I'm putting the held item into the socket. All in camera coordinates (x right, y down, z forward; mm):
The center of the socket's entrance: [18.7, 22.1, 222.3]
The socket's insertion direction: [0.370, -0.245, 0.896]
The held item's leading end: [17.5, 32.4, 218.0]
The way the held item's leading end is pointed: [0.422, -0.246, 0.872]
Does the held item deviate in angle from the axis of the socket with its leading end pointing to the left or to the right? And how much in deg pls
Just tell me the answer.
right, 3°
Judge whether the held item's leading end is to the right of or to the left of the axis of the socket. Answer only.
right
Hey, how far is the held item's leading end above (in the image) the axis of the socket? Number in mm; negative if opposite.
-8.8
